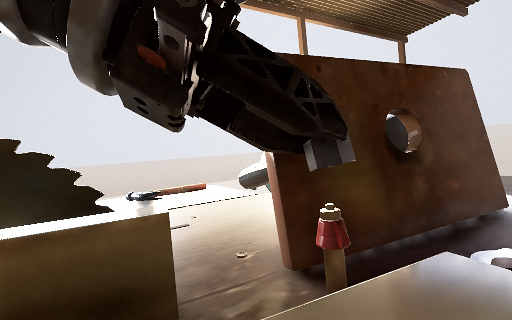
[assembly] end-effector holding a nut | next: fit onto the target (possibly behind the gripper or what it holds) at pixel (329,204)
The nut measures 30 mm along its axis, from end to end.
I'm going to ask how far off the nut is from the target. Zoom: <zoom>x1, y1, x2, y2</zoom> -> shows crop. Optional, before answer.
<zoom>280, 120, 380, 220</zoom>
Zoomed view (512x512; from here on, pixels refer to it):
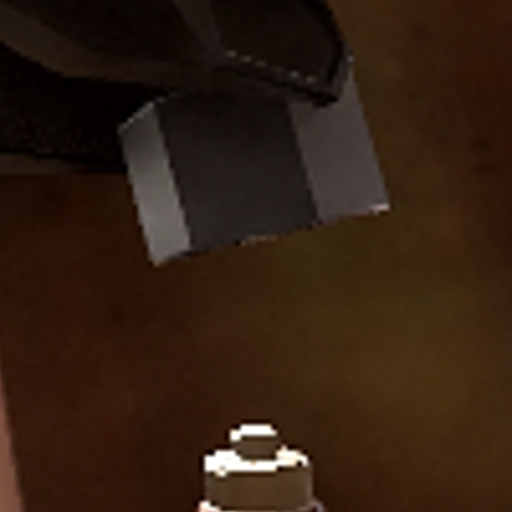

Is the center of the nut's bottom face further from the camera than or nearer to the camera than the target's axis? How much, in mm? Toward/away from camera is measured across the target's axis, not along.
Can't tell exactly from this view: probably between 11.0 mm nearer and 0.0 mm. A closer look or another angle would help.

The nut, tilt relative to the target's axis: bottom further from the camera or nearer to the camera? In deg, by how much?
Nearer, 4.8°

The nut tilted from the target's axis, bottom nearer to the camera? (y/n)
Yes

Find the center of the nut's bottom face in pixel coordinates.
[267, 237]

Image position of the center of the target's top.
[253, 430]

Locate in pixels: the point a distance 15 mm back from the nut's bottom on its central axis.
[230, 102]

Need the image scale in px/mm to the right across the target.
9.6

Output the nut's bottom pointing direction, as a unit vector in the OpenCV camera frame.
[0.23, 0.97, -0.12]

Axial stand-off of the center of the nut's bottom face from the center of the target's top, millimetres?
20.9 mm

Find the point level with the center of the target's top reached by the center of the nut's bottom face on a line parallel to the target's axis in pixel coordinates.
[285, 432]
